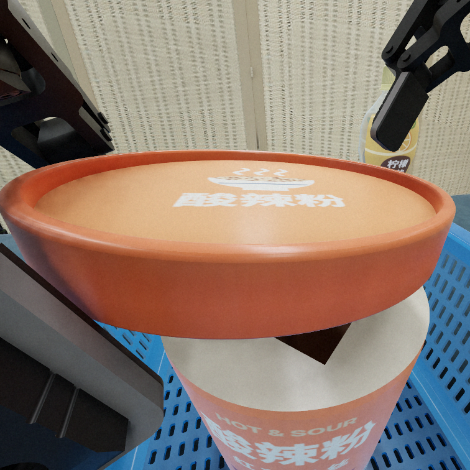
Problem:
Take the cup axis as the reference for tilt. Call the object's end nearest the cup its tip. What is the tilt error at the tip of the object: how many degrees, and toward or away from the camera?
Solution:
4° toward the camera
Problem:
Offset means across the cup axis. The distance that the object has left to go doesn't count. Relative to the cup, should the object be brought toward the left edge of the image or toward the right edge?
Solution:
It should be brought toward the right edge.
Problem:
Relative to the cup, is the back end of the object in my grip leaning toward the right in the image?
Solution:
Yes
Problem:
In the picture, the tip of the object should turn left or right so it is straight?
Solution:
right
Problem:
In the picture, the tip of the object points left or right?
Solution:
left
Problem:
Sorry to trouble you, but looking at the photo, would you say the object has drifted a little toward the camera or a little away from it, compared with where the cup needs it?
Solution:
toward
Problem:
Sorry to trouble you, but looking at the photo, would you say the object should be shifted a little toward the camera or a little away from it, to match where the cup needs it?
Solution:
away
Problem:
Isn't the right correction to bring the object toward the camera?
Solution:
No
